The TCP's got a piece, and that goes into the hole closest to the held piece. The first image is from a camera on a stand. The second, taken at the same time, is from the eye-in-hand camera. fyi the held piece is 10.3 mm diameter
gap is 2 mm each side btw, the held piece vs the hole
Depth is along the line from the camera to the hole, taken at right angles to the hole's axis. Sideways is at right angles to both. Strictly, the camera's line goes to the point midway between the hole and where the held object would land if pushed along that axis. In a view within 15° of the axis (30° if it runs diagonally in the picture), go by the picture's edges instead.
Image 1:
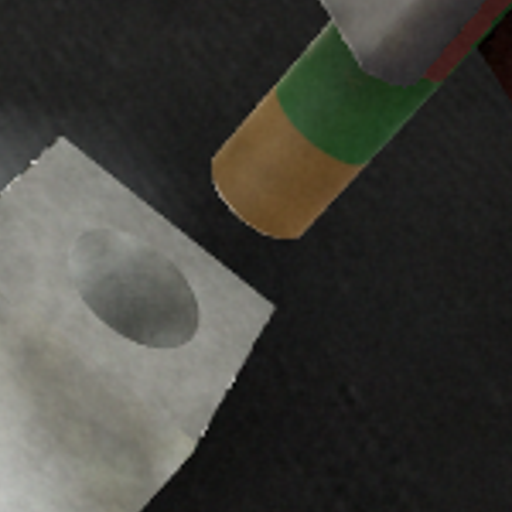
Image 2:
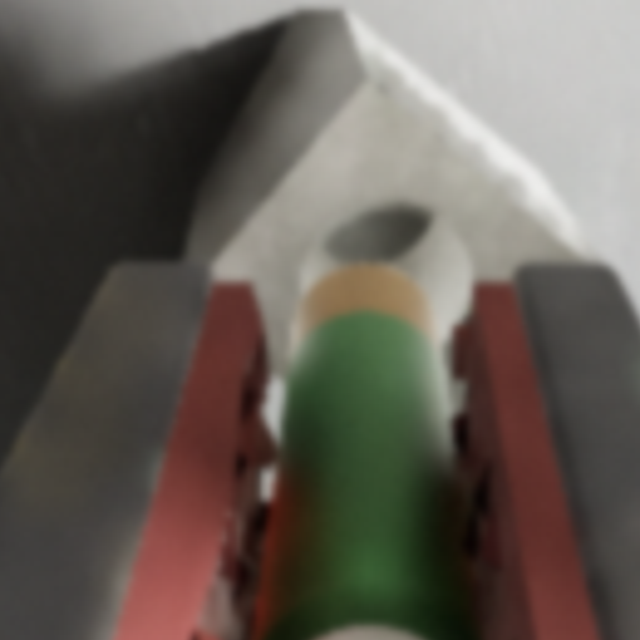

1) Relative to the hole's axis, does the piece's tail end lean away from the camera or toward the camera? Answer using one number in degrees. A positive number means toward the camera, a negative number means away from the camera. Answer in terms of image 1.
-2
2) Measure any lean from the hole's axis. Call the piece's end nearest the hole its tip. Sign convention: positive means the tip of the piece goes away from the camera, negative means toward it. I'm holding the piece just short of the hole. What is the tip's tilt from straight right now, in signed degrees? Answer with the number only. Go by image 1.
-2
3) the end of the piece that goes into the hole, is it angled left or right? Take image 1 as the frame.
left
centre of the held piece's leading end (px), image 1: (248,205)
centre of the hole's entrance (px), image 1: (134,287)
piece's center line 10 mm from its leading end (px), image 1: (316,129)
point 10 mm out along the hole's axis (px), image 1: (191,216)
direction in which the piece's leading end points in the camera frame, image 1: [-0.56, 0.71, 0.43]
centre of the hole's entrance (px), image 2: (386,284)
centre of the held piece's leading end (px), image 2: (365,323)
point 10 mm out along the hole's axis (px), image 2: (396,327)
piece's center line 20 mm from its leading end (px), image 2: (366,446)
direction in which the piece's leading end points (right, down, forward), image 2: [0.01, -0.34, 0.94]
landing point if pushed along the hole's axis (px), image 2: (354,261)
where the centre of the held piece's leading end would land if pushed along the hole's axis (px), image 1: (163,309)
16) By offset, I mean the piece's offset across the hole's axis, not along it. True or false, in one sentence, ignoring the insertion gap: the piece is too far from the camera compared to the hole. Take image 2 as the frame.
False, it is not too far from the camera.
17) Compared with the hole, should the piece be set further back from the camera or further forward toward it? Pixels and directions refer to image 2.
Further back
